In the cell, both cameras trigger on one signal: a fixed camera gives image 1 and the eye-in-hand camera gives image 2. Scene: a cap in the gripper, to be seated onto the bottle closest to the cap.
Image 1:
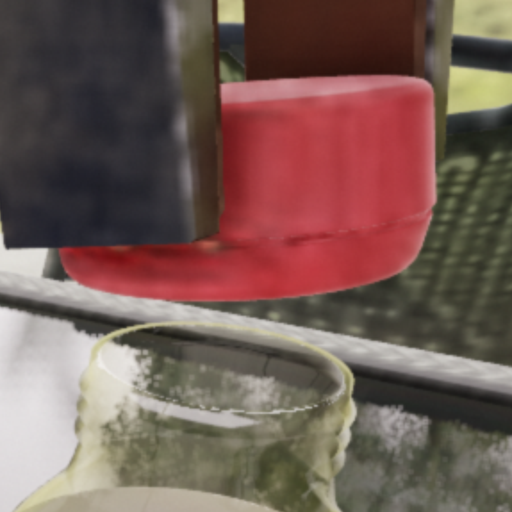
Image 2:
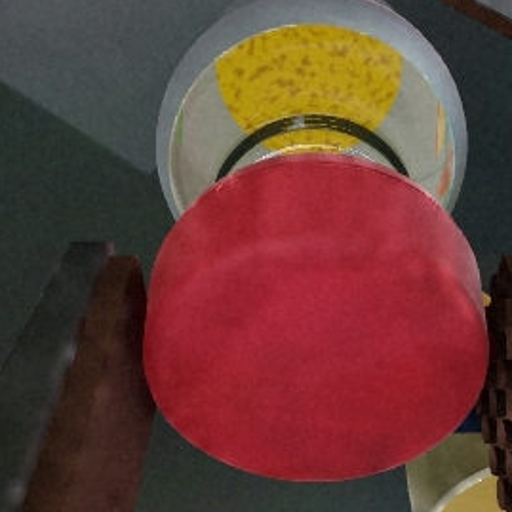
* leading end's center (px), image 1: [234, 267]
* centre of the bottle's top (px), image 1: [219, 363]
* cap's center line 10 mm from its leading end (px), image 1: [237, 171]
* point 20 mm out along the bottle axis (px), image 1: [251, 183]
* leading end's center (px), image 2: [313, 279]
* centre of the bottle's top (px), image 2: [313, 241]
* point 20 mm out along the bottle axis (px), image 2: [314, 314]
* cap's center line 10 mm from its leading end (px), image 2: [314, 331]
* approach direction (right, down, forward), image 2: [0.01, -0.46, 0.89]
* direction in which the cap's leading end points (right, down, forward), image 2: [0.01, -0.59, 0.81]
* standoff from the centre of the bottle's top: 11.0 mm
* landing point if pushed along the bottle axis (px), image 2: [313, 242]
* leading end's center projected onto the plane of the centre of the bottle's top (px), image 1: [217, 362]
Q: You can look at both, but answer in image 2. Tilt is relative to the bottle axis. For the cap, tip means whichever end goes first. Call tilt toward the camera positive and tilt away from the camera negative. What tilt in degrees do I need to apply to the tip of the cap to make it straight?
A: -9°
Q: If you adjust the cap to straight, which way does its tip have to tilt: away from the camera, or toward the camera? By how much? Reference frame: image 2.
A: Away from the camera, 9 degrees
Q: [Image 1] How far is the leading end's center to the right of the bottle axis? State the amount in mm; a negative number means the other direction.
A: -0.3
